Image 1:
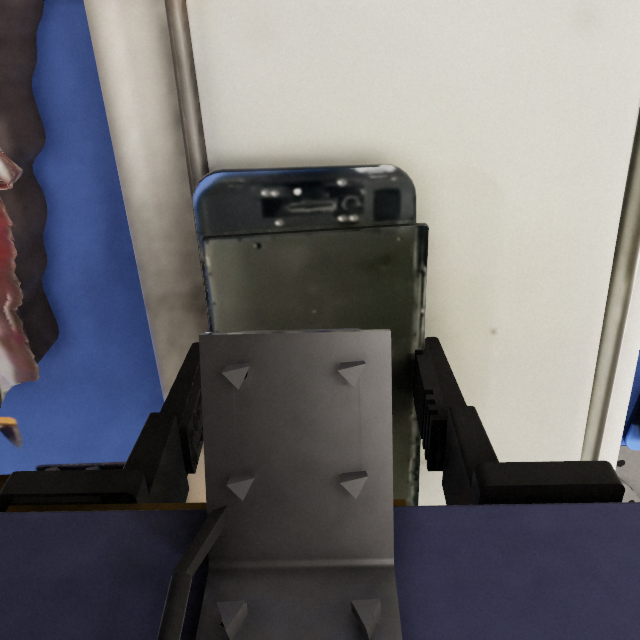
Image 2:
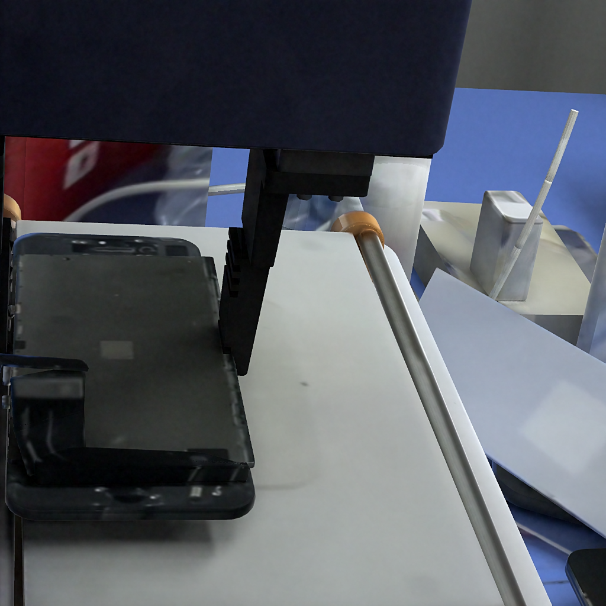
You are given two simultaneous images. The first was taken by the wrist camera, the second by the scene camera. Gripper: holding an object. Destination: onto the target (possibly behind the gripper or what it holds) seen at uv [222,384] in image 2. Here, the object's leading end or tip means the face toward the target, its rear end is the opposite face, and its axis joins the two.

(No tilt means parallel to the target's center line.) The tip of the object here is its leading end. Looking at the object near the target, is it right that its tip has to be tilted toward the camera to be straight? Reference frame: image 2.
Yes
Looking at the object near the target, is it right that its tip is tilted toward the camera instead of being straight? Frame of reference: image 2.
No
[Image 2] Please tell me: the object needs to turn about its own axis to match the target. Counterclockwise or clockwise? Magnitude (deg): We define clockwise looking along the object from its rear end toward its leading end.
Counterclockwise, 0.6°
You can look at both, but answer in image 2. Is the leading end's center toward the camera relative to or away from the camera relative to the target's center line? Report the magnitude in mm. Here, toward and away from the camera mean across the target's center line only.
Toward, 12.2 mm
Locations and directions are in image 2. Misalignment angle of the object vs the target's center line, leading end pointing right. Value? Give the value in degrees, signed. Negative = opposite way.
-0.2
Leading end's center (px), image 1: (316, 384)
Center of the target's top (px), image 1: (415, 338)
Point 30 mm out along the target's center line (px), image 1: (429, 393)
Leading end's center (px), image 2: (118, 365)
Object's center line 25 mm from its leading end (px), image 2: (123, 285)
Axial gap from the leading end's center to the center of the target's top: 11.1 mm
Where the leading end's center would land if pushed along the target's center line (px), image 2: (115, 399)
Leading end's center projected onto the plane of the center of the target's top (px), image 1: (317, 365)
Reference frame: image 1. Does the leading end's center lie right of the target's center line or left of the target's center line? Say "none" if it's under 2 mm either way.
Left
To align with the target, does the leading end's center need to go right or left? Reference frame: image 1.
Right
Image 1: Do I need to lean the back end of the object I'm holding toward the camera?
Yes.
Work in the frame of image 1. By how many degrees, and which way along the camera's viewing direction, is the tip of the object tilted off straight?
1.5° toward the camera
